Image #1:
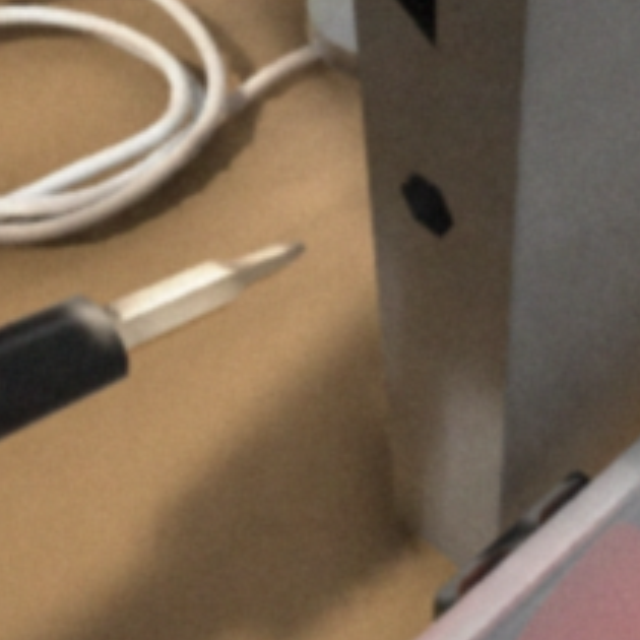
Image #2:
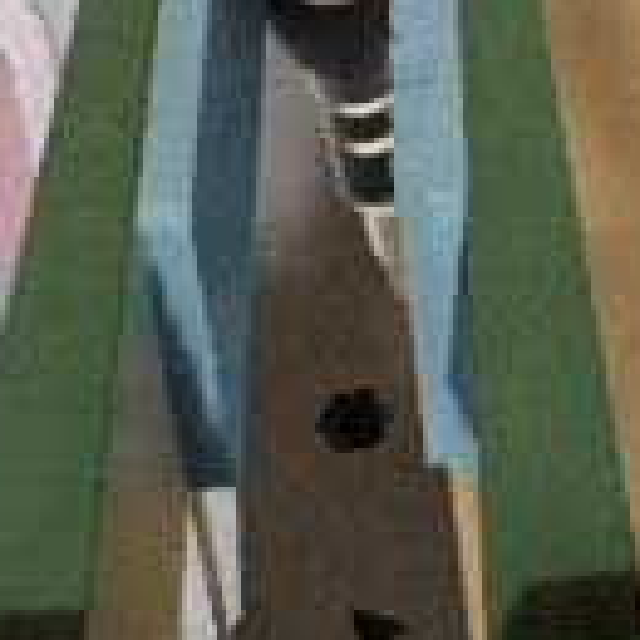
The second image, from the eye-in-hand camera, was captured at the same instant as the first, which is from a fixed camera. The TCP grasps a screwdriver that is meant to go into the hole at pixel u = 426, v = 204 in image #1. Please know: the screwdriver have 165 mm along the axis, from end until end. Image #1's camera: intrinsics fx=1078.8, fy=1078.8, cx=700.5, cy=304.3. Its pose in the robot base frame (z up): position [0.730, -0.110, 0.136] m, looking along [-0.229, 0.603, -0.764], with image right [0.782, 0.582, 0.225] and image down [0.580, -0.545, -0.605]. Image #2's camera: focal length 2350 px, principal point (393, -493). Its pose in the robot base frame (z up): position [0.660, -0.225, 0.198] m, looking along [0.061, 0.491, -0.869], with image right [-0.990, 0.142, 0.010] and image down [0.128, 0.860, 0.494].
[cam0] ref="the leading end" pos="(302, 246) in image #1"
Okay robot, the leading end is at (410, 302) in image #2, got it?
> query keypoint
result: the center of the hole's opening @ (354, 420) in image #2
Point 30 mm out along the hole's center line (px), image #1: (113, 413)
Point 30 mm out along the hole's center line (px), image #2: (296, 161)
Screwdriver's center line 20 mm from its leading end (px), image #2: (381, 166)
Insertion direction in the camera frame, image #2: [0.14, 0.86, 0.49]
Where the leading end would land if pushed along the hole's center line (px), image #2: (423, 372)
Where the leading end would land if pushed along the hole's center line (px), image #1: (377, 198)
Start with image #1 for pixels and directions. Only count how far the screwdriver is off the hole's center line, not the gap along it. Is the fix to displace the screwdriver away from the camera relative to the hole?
No
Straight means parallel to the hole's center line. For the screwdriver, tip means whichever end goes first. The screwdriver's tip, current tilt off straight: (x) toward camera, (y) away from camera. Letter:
y
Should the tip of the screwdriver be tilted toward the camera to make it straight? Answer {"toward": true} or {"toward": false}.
{"toward": true}
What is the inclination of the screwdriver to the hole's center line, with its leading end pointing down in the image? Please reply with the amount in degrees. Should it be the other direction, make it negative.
7
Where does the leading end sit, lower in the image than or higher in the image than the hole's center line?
Higher
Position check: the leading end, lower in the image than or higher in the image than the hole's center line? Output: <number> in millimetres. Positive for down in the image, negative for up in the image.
-2.8
